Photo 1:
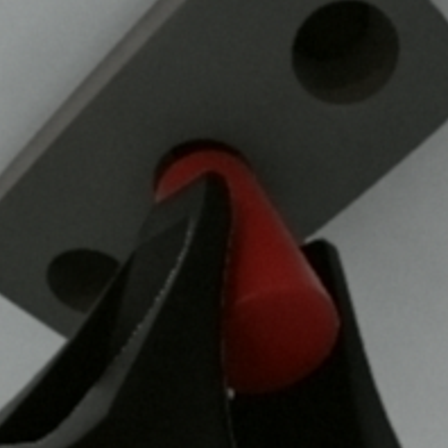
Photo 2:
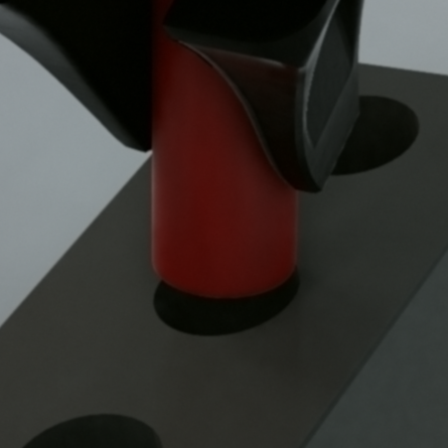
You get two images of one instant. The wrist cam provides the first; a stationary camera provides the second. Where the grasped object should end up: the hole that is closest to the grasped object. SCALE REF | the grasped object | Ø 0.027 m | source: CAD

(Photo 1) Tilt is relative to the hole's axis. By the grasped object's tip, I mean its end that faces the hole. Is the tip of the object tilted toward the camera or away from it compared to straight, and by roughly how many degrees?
Away from the camera, 5°
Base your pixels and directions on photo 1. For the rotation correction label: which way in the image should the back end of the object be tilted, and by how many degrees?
Left, 13°
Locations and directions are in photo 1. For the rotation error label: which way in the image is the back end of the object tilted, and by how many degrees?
Right, 13°
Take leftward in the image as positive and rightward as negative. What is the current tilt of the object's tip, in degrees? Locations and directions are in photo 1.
13°
